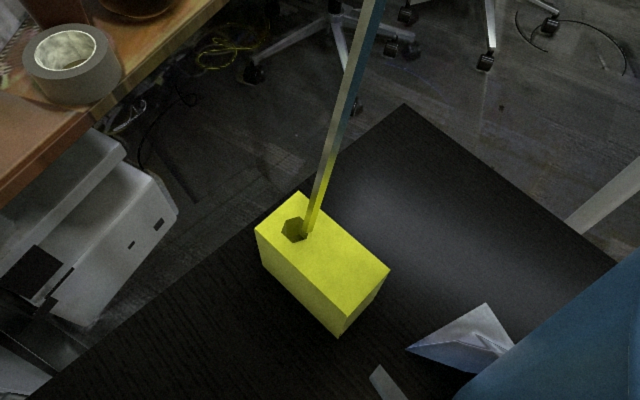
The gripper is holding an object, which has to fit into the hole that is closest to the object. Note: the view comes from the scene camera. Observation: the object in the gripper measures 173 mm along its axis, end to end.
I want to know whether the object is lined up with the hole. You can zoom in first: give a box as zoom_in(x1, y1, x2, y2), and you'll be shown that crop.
zoom_in(270, 170, 370, 270)
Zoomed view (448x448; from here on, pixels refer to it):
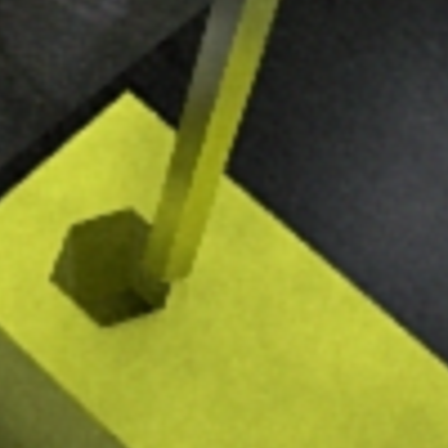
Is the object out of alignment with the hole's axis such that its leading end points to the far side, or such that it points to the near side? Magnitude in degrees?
Near side, 5°
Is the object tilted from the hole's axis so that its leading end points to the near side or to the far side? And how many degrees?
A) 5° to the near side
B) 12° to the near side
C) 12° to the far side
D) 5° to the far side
A
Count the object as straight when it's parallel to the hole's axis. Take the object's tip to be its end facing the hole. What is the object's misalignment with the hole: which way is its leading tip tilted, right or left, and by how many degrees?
Left, 5 degrees
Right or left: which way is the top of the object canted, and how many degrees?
Right, 5 degrees
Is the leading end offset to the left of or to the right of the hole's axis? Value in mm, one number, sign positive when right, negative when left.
4
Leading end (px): (168, 263)
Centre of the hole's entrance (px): (116, 266)
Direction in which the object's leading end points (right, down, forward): [-0.13, 0.56, 0.82]
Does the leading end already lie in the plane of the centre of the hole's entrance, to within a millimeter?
Yes
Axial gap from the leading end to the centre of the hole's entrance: 1 mm
